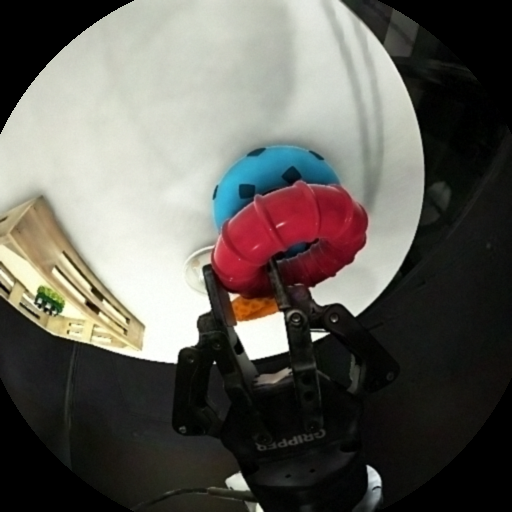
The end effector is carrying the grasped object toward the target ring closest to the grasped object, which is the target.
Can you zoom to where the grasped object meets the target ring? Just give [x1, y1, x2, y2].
[160, 110, 360, 310]
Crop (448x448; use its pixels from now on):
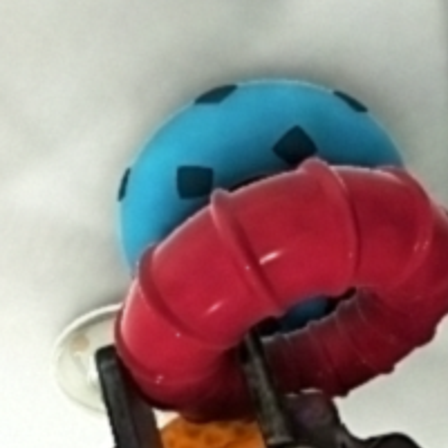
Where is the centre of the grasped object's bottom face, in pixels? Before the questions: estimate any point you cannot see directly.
(282, 279)
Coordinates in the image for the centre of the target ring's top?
(279, 254)
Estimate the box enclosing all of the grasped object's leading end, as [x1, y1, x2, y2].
[134, 161, 411, 356]
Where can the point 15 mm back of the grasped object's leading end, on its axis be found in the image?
(301, 322)
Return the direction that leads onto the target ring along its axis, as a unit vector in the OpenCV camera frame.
[-0.10, -0.75, 0.65]
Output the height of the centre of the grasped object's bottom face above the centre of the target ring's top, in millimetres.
11.2
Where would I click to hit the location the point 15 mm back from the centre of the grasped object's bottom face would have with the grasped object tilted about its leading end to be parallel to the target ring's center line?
(294, 318)
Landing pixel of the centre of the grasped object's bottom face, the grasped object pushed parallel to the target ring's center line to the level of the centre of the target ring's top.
(275, 254)
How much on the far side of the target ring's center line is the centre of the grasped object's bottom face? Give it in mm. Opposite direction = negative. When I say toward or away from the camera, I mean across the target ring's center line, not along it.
-0.8
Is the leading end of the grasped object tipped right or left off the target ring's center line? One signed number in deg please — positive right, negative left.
-5
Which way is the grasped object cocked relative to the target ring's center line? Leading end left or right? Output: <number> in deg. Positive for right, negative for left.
-5
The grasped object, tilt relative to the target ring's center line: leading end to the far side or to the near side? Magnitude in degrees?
11 degrees to the near side
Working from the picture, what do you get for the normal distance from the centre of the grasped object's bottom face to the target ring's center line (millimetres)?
1.5
